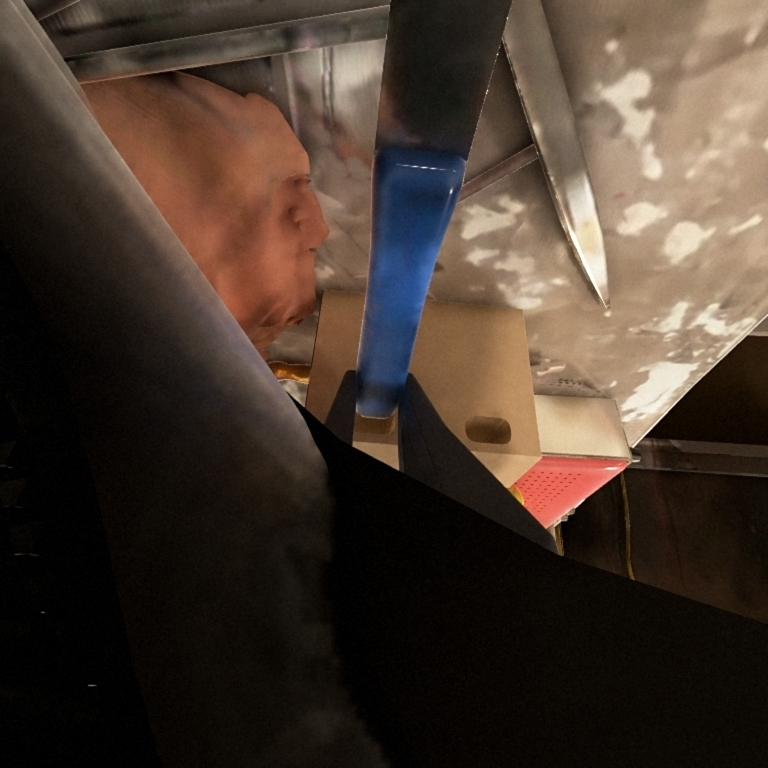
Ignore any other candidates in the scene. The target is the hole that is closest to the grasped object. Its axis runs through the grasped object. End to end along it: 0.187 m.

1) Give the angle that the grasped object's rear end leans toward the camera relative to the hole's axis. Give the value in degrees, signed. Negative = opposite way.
0
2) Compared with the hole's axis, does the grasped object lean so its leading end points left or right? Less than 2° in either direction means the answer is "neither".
neither
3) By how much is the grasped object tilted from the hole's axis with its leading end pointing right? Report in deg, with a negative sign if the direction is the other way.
-1
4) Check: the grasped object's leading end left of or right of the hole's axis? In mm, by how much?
right, 0.5 mm
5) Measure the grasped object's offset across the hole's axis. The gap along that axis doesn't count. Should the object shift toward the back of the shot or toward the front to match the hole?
Toward the back
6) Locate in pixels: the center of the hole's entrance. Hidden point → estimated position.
(371, 419)
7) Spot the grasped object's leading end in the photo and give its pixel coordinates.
(374, 412)
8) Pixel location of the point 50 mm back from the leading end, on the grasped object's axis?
(389, 330)
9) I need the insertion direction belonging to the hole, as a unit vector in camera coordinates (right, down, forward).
[-0.09, 0.49, 0.86]
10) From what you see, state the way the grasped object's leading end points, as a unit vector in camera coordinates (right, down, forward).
[-0.10, 0.49, 0.86]
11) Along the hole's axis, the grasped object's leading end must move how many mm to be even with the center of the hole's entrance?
10.7 mm
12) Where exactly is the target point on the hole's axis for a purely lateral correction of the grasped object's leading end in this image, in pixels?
(373, 407)
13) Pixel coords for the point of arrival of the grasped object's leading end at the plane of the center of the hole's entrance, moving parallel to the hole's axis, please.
(372, 424)
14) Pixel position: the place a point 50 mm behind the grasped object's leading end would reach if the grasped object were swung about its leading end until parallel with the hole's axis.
(387, 330)
